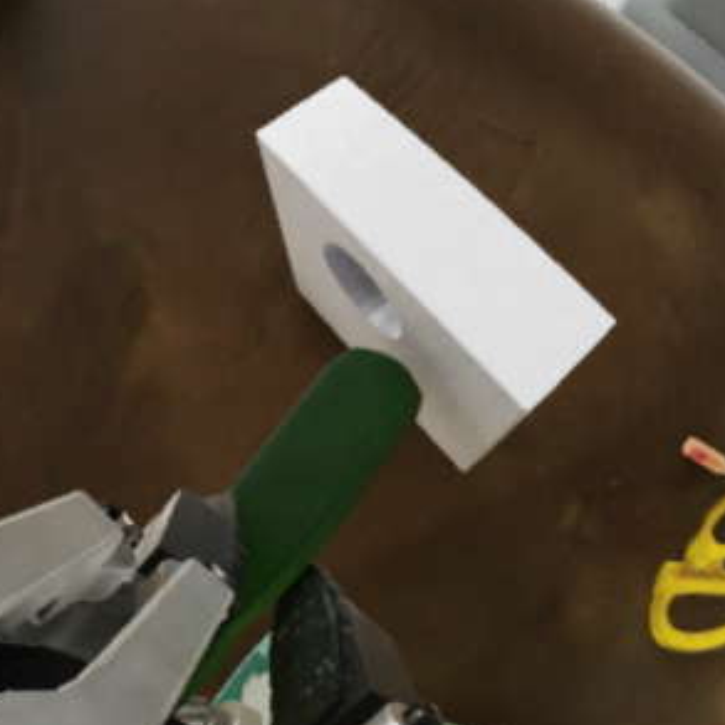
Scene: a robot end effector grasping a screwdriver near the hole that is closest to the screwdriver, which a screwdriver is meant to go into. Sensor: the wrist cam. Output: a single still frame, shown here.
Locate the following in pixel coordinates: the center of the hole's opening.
[360, 290]
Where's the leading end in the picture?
[392, 368]
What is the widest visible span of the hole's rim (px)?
121 px
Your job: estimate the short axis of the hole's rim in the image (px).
30 px
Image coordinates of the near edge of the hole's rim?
[371, 276]
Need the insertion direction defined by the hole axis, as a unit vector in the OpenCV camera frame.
[0.77, -0.59, 0.25]
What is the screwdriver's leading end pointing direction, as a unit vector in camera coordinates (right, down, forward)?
[0.60, -0.67, 0.44]
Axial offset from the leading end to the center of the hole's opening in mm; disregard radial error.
5.5 mm
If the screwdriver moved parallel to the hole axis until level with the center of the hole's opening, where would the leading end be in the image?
[410, 354]
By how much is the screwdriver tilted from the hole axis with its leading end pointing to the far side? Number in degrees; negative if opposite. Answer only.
11
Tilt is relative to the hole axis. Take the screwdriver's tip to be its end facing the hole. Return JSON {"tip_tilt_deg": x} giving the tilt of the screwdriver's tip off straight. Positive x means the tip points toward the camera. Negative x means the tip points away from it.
{"tip_tilt_deg": -11}
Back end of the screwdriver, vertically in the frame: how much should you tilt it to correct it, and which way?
11°, up
